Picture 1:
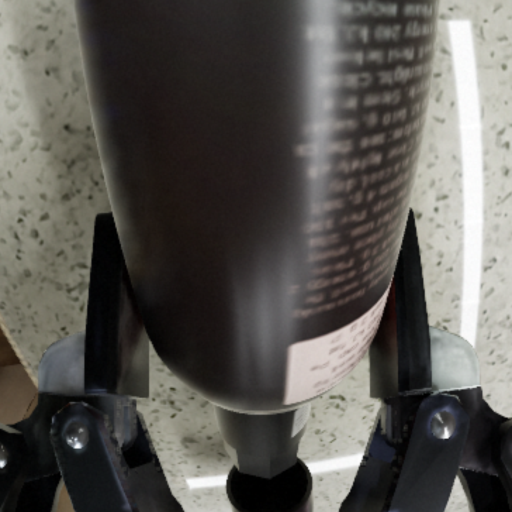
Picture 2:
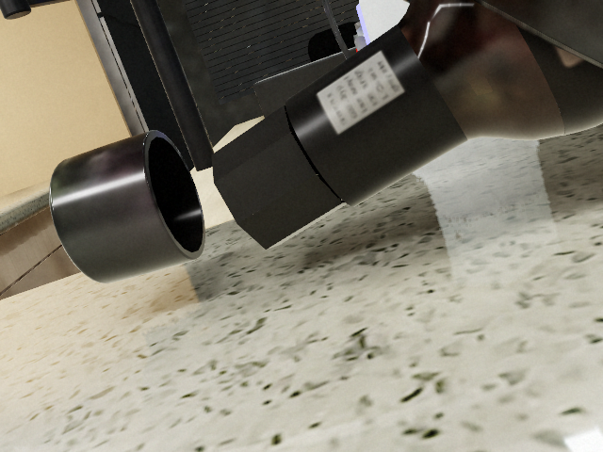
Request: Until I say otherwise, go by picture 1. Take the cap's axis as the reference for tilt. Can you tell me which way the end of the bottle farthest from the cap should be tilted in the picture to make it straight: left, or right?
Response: Left

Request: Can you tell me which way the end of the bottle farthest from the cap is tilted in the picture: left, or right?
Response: Right

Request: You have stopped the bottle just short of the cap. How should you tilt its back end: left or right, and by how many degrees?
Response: Left, 2.7°

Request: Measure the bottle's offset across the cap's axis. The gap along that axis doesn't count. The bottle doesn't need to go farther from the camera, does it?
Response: No, it doesn't.

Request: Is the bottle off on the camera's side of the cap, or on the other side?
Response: the other side

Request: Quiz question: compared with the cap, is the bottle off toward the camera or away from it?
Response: Away from it

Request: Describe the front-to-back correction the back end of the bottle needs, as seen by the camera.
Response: Leaning away from the camera

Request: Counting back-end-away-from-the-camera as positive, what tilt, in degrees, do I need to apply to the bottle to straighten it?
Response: 16.6 degrees

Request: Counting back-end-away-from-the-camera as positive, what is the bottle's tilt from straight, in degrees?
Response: -16.6 degrees
